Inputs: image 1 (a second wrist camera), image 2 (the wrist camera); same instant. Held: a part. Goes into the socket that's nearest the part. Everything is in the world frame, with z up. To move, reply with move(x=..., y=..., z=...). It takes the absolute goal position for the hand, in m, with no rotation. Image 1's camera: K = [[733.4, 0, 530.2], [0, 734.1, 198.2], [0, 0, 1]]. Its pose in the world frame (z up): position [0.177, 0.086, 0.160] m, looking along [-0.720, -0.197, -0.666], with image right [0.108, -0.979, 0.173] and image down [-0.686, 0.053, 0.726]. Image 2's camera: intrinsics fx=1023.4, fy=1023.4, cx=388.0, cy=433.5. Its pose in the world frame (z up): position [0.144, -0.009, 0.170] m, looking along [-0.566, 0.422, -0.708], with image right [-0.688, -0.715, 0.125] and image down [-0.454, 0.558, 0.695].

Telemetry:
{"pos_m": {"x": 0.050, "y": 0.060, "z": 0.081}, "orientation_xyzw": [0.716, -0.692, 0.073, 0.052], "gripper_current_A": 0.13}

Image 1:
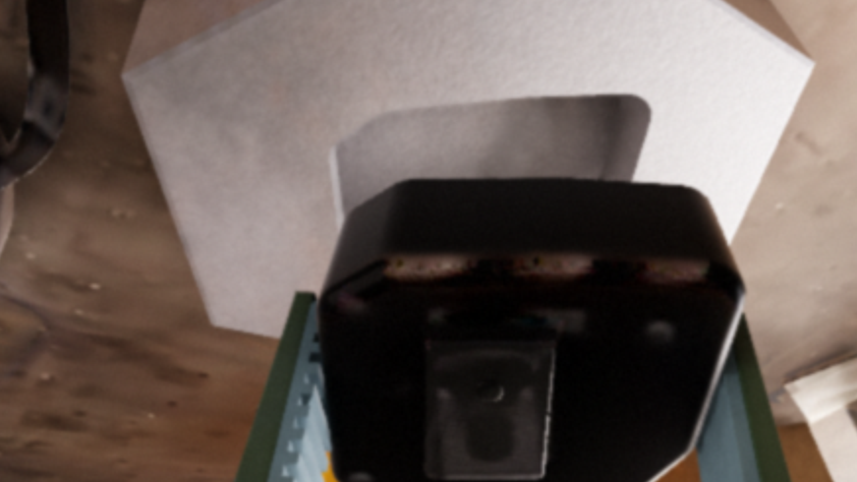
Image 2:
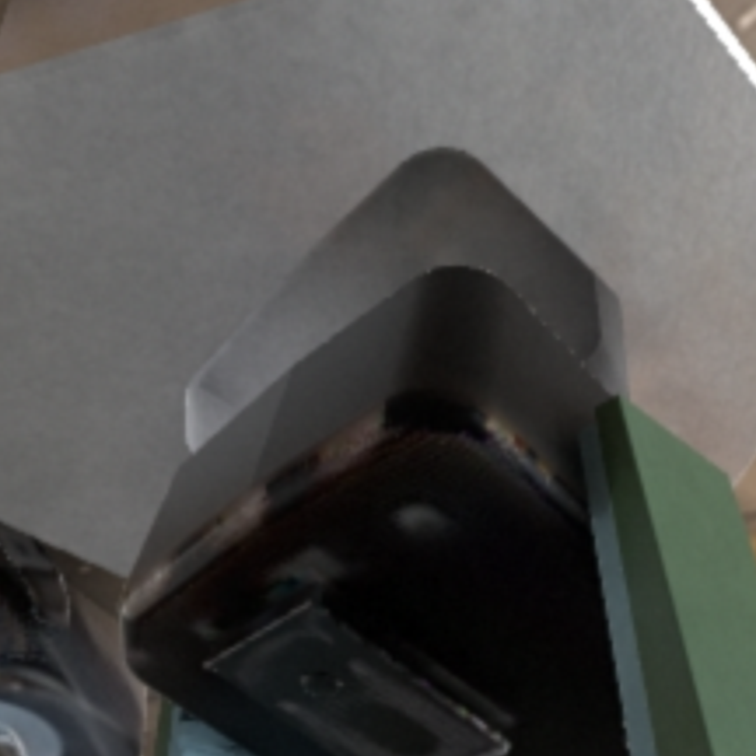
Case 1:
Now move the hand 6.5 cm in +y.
move(x=0.050, y=0.125, z=0.081)
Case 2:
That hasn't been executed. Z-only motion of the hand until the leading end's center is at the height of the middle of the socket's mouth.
move(x=0.050, y=0.060, z=0.046)
